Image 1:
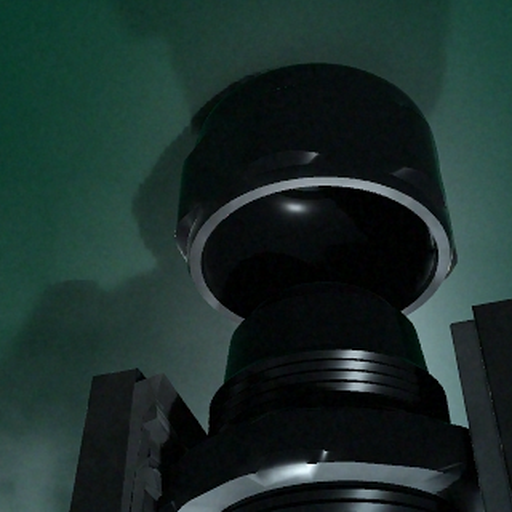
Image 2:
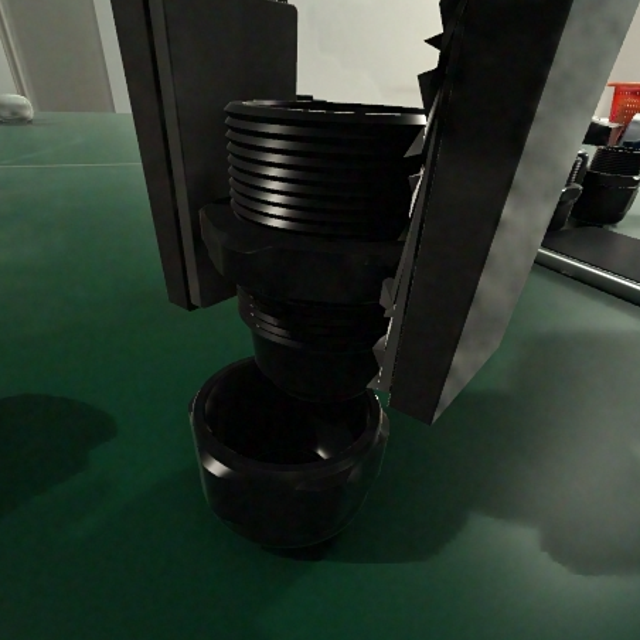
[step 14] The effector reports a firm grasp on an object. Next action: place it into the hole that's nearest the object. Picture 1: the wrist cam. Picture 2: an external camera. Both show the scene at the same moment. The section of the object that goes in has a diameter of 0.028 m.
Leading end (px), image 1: [321, 322]
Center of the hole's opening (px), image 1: [319, 267]
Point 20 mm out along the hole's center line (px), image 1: [325, 390]
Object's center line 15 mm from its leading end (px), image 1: [327, 413]
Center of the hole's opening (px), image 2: [288, 401]
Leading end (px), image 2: [321, 372]
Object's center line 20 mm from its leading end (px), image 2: [328, 280]
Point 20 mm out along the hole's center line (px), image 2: [290, 311]
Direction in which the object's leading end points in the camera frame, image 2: [-0.04, 0.80, 0.60]
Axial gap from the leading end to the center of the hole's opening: 3.7 mm
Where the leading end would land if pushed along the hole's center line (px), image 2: [320, 386]
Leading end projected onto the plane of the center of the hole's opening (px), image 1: [320, 301]
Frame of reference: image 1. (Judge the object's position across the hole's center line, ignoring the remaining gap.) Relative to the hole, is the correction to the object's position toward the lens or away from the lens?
Toward the lens
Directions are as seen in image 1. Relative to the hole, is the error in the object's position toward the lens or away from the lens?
Away from the lens
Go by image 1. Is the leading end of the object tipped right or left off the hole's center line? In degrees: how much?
Left, 0.6°
